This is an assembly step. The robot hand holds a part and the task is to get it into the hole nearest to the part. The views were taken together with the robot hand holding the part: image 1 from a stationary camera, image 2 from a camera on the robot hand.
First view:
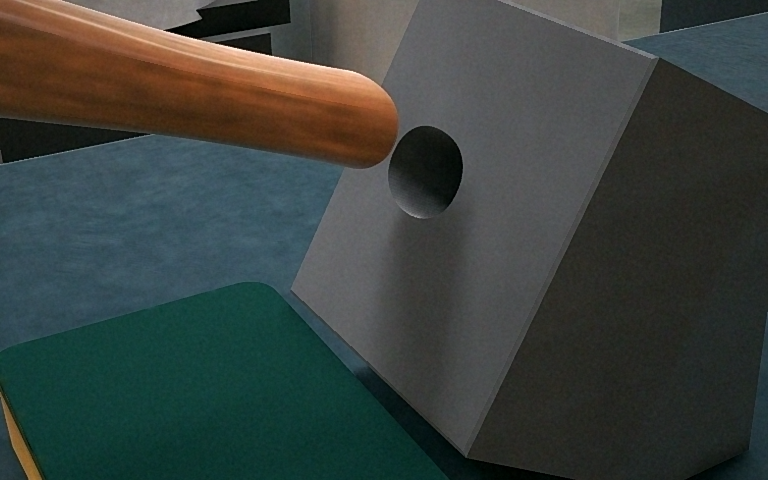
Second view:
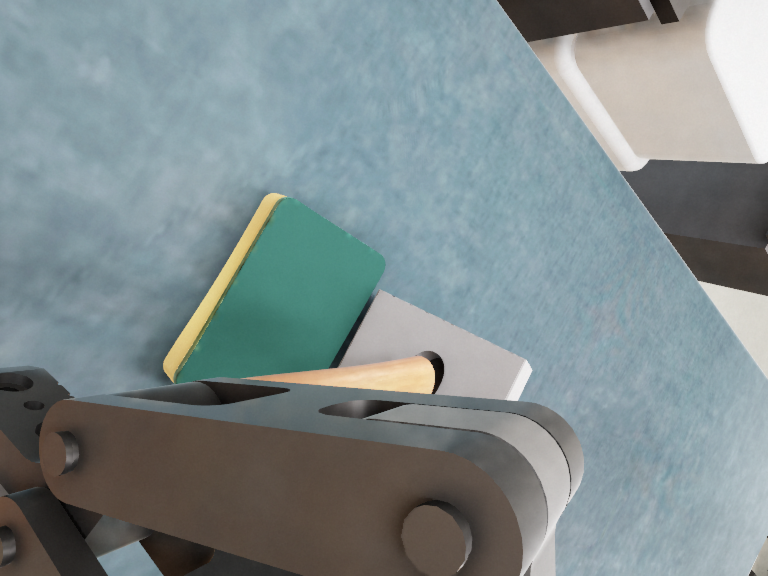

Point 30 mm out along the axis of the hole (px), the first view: [321, 133]
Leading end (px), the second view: [415, 383]
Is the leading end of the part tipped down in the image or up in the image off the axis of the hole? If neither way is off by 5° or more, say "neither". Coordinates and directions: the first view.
Up
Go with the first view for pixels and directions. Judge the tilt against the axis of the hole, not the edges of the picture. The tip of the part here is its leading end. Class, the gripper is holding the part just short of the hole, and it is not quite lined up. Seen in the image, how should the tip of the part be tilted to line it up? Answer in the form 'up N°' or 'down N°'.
down 7.2°
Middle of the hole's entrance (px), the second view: [422, 377]
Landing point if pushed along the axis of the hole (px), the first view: [442, 153]
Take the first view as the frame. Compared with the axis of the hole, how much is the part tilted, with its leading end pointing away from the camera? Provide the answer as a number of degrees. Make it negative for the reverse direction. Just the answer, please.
15.5
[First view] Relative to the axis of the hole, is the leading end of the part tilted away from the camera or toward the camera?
Away
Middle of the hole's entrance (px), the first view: [423, 171]
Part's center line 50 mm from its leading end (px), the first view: [181, 87]
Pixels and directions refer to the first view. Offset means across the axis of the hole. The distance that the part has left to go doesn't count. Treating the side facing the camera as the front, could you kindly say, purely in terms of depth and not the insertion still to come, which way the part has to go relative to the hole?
Toward the back
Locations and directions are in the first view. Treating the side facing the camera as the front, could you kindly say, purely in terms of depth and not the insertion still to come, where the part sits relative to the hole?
In front of it
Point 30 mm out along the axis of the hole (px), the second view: [406, 370]
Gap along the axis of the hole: 25.7 mm
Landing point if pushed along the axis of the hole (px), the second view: [428, 388]
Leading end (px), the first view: [355, 120]
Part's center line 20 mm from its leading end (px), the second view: [395, 388]
